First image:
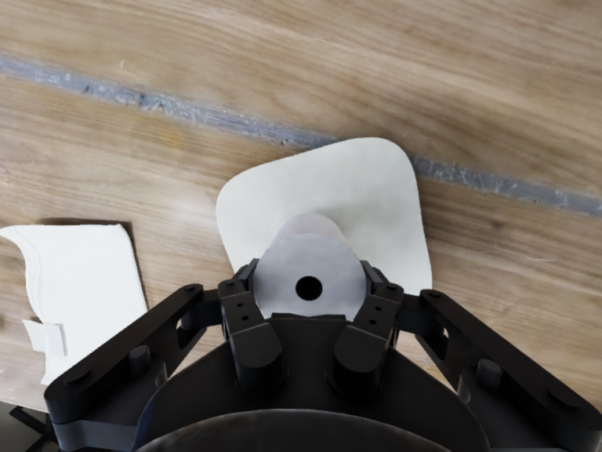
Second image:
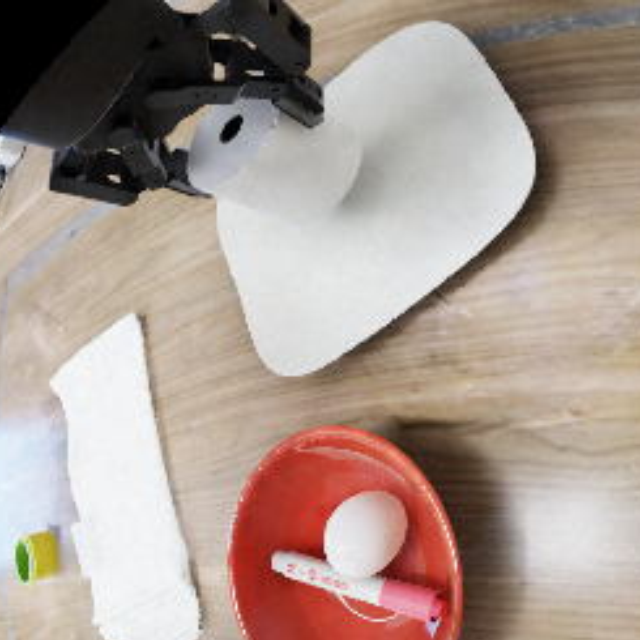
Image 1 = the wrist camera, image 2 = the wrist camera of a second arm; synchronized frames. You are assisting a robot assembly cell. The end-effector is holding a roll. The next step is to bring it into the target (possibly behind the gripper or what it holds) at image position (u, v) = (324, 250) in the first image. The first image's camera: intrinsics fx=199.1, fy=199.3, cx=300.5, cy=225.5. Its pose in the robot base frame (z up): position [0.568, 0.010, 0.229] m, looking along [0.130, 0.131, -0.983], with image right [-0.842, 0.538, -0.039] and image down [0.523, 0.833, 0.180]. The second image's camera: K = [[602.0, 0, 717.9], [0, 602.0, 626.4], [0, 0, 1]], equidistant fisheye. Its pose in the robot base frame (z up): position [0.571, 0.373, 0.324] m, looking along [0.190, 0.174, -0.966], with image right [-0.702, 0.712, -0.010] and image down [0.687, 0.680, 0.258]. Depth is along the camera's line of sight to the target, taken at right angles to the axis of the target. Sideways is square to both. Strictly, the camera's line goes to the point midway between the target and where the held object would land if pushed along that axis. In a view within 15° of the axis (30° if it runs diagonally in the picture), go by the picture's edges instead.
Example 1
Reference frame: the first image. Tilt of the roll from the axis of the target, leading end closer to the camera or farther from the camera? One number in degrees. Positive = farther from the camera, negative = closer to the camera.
-2
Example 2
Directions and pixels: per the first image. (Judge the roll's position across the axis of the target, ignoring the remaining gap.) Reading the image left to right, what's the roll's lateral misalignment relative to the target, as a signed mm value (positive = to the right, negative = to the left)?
-15.4 mm
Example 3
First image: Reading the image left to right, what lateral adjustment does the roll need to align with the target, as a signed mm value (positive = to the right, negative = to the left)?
+15.4 mm
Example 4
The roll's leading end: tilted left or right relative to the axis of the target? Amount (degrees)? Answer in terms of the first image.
right, 1 degree
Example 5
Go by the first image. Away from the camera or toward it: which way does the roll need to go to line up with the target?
away
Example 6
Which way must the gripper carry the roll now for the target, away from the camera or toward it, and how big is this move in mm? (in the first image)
Away from the camera, 11.8 mm.
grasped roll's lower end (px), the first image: [309, 247]
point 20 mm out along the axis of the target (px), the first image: [326, 256]
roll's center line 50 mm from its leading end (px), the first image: [309, 267]
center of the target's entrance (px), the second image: [354, 184]
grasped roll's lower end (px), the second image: [315, 174]
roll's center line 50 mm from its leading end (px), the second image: [266, 147]
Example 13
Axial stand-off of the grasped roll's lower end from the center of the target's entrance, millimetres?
Hard to tell at this size: probably 3 to 26 mm. A closer look would settle it.
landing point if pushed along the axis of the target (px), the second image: [331, 184]
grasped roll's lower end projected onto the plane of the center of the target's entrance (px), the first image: [309, 242]
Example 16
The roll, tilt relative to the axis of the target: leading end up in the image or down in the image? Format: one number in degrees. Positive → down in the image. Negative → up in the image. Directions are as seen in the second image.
-1
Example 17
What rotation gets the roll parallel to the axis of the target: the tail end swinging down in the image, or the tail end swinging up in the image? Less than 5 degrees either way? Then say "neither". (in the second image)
neither
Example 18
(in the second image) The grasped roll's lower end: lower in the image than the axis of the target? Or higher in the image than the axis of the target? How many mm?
lower, 8.1 mm
